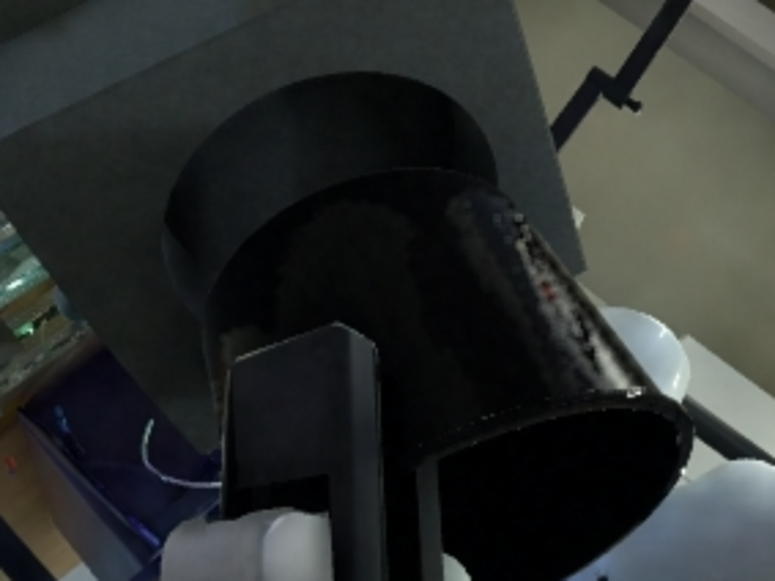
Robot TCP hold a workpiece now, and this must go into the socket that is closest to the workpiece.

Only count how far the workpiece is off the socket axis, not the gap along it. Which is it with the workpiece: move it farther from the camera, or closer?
Move it closer to the camera, 7.9 mm.

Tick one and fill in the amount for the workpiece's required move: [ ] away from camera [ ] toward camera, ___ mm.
Toward camera, 7.9 mm

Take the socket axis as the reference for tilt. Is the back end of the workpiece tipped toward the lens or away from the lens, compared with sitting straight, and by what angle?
Away from the lens, 5°
